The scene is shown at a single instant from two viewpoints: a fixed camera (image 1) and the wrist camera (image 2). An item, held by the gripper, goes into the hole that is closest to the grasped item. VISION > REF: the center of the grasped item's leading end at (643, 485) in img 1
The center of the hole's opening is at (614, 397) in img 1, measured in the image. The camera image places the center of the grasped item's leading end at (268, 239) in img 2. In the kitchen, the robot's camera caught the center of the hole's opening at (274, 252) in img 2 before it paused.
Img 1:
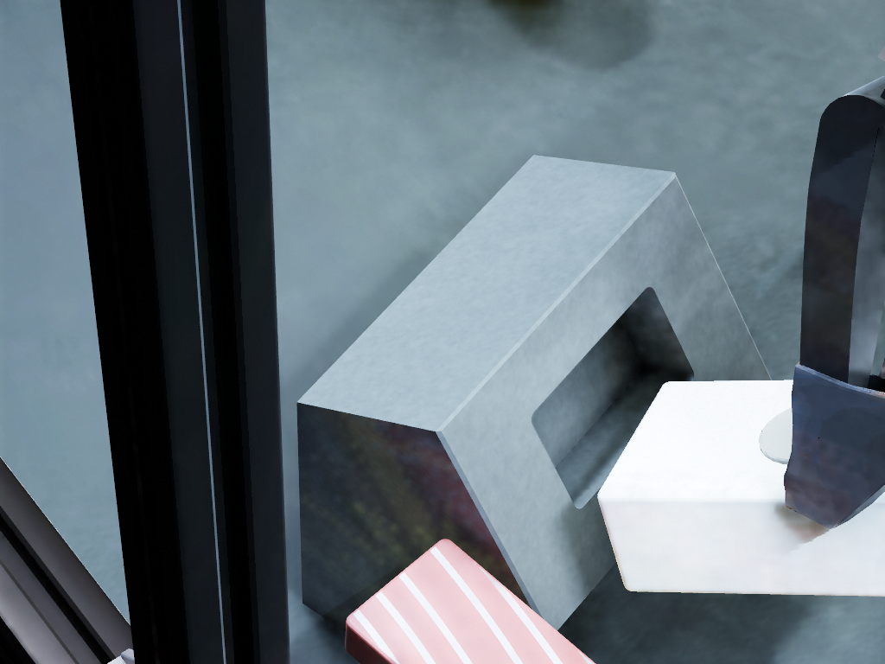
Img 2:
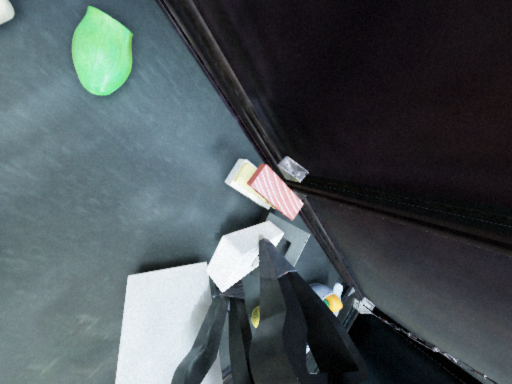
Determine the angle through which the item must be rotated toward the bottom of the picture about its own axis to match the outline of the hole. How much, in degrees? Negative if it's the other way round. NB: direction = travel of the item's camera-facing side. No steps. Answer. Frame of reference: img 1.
8
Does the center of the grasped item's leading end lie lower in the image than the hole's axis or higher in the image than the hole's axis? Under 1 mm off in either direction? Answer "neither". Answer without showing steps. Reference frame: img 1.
lower
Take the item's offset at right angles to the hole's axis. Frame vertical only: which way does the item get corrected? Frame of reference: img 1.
Toward the top
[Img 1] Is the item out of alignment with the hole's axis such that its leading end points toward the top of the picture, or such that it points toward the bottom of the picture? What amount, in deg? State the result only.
down, 11°
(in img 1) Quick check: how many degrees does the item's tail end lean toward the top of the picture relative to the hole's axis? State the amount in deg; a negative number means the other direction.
11
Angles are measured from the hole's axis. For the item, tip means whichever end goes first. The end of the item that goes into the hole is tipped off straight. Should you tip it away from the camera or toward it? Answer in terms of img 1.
away
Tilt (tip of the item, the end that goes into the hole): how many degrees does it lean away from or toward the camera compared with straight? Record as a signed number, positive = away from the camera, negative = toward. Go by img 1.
-17°
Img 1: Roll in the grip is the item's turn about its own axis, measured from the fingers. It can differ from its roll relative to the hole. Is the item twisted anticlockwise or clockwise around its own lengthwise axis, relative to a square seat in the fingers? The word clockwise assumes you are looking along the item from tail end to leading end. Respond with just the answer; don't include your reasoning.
anticlockwise
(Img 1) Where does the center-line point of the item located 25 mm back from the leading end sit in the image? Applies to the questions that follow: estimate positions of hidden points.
(771, 485)
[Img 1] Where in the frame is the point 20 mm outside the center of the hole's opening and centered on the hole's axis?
(695, 412)
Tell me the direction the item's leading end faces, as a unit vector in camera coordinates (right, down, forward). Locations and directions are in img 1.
[-0.88, 0.02, 0.47]
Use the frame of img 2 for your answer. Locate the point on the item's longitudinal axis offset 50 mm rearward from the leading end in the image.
(240, 254)
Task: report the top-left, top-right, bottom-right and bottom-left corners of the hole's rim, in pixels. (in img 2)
(273, 231), (291, 242), (275, 274), (257, 261)
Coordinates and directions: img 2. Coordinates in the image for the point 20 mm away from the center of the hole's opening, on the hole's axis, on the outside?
(269, 254)
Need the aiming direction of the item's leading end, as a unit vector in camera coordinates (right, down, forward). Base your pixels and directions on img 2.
[0.54, -0.01, 0.84]
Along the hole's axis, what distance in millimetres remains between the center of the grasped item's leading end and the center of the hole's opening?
10.4 mm
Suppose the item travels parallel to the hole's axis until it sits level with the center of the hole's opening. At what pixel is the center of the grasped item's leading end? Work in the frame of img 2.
(271, 239)
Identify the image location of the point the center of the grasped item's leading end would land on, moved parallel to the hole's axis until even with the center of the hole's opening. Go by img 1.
(602, 476)
